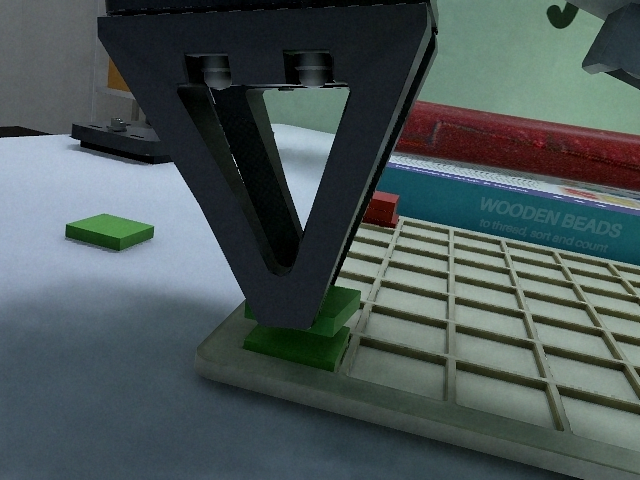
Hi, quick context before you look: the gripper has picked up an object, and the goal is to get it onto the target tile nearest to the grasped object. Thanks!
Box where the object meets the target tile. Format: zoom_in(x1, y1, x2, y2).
zoom_in(200, 230, 390, 420)
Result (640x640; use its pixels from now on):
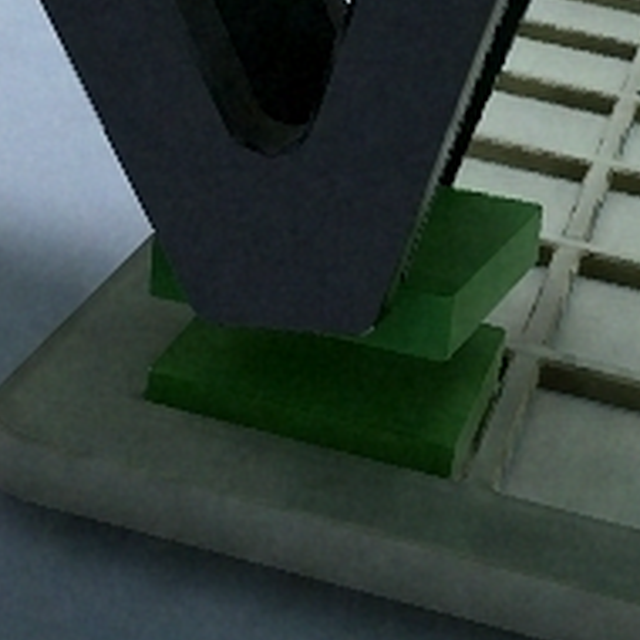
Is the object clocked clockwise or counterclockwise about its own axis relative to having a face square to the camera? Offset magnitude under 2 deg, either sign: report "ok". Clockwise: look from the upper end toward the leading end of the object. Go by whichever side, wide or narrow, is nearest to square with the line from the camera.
Clockwise
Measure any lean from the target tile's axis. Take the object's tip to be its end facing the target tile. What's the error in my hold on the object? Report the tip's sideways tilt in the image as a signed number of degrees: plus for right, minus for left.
4°
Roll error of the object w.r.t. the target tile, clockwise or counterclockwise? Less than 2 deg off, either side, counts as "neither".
Clockwise
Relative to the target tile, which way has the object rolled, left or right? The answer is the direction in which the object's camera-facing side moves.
Left
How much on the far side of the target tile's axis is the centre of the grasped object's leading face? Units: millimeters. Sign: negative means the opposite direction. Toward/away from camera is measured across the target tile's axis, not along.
-0.2
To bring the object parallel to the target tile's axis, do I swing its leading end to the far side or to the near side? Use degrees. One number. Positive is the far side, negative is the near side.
1
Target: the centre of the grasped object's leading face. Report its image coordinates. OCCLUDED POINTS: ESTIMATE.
(351, 278)
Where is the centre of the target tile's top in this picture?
(338, 347)
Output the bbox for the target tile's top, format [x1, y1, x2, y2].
[144, 261, 510, 449]
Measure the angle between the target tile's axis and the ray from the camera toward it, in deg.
65 deg
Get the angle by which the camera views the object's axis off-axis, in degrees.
69 deg
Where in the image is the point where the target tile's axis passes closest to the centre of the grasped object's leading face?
(350, 277)
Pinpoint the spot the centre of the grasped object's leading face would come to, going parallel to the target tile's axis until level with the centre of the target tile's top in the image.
(339, 348)
